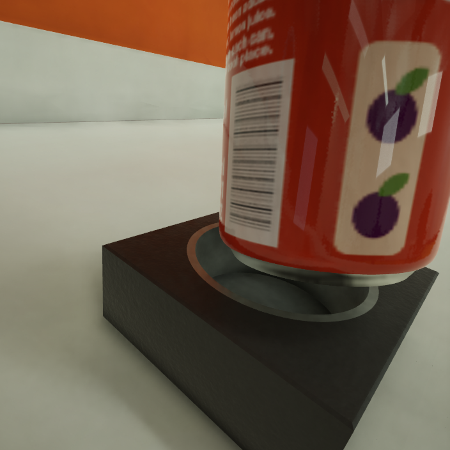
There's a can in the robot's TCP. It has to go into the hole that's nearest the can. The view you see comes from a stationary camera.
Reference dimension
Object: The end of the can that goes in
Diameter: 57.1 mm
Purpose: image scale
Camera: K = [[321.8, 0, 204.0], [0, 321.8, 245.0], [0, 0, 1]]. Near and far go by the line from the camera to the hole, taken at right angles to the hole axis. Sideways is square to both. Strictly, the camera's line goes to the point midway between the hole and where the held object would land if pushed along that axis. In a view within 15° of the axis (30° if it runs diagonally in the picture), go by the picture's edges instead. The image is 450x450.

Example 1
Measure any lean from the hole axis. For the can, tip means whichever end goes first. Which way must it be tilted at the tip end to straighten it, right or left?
left

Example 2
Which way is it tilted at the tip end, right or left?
right

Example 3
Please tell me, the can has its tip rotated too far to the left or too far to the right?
Too far to the right.

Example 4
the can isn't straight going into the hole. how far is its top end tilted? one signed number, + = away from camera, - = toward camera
+10°

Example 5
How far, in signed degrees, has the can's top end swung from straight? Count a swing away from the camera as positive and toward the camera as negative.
+10°

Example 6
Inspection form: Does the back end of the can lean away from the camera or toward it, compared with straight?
The back end leans 10° away from the camera.

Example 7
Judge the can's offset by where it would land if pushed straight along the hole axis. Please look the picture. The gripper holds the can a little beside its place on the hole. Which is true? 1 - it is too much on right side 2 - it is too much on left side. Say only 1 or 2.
1

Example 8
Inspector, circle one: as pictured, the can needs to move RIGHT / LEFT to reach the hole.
Left

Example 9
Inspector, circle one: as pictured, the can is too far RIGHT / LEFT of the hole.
Right

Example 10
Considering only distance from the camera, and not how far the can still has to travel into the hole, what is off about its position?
It is too close to the camera

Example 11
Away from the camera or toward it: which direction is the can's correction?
Away from the camera.

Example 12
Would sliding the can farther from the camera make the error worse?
No
